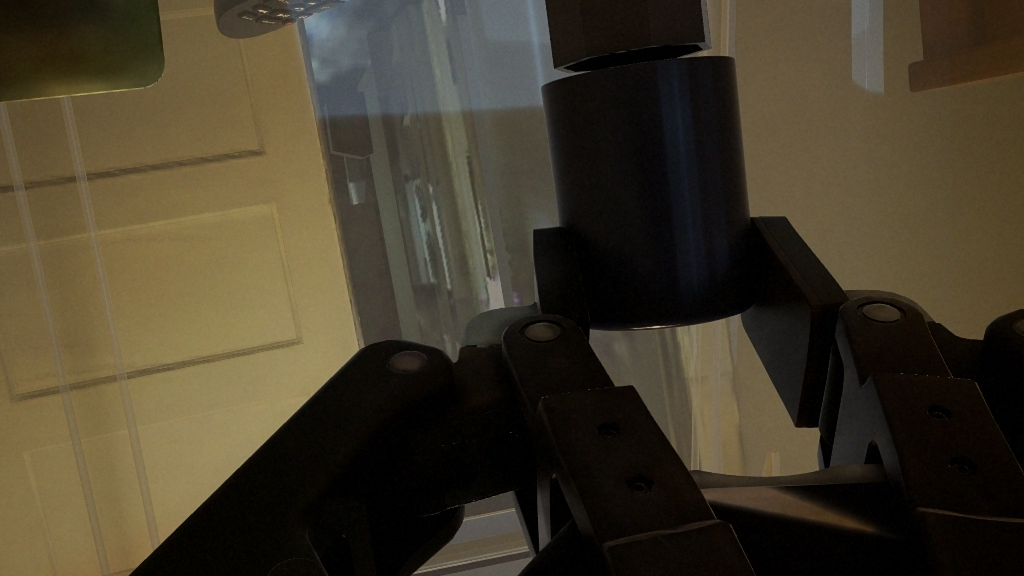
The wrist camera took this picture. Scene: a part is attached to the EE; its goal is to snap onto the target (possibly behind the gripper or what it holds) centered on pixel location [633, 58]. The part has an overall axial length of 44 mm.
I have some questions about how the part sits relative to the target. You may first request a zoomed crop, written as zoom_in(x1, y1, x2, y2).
zoom_in(390, 0, 790, 400)
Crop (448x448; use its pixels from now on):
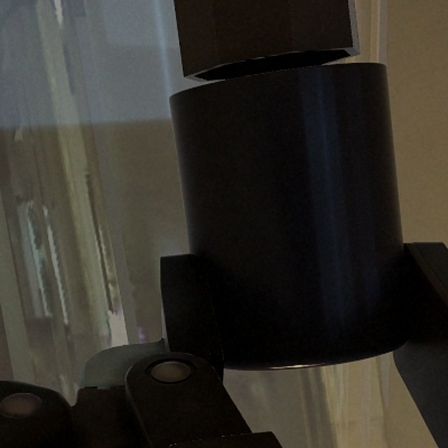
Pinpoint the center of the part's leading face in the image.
(275, 82)
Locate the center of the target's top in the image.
(272, 66)
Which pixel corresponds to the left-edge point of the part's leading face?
(169, 98)
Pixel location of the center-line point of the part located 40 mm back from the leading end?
(304, 329)
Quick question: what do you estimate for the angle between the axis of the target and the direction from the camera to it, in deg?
83.7°
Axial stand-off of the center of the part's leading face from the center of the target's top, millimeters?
2.9 mm
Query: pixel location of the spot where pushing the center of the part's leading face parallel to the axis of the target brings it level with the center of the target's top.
(273, 64)
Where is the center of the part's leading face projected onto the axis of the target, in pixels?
(274, 84)
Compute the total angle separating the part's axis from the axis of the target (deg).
0.4°
